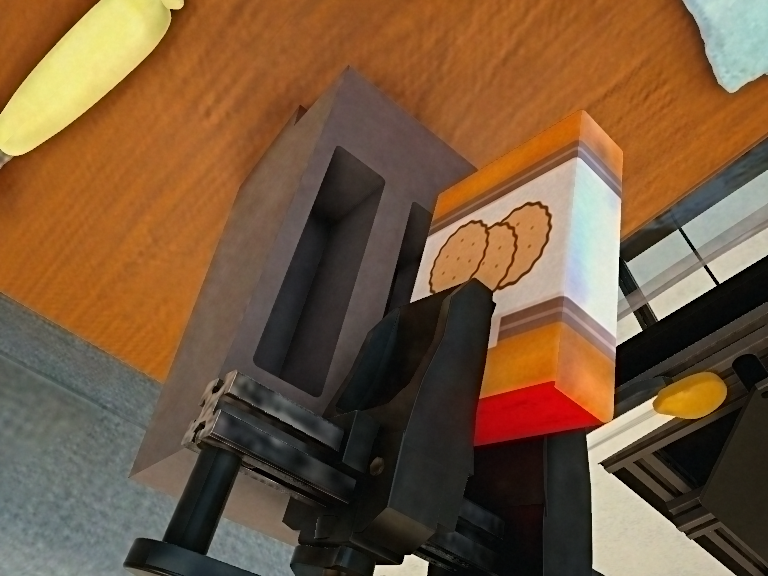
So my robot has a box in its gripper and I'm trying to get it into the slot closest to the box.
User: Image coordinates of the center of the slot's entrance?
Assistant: (414, 311)
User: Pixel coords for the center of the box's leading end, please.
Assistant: (433, 311)
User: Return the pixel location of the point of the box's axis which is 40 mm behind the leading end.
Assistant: (564, 257)
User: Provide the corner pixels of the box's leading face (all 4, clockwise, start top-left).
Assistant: (437, 192), (477, 226), (429, 456), (374, 425)
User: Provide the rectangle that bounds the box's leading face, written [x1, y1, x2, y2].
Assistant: [374, 192, 477, 456]
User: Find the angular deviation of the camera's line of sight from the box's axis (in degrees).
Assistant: 47.9 deg
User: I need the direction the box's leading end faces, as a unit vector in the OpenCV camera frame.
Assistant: [-0.63, 0.31, 0.71]
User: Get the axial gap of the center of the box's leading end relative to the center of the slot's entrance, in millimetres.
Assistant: 8.1 mm
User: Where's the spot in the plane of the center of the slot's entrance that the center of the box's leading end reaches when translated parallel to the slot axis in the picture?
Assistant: (413, 322)
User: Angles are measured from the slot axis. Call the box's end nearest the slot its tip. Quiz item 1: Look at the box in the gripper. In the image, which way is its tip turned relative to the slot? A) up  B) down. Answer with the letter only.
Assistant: A
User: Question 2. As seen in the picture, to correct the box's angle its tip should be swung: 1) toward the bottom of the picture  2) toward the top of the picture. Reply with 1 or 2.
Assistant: 1
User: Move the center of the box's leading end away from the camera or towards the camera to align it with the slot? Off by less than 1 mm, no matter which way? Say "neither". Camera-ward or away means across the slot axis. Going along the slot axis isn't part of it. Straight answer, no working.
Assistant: away
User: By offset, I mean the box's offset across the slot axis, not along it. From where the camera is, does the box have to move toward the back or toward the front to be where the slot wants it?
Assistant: back
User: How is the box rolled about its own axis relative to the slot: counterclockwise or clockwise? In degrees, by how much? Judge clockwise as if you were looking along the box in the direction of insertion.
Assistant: 0.0 deg
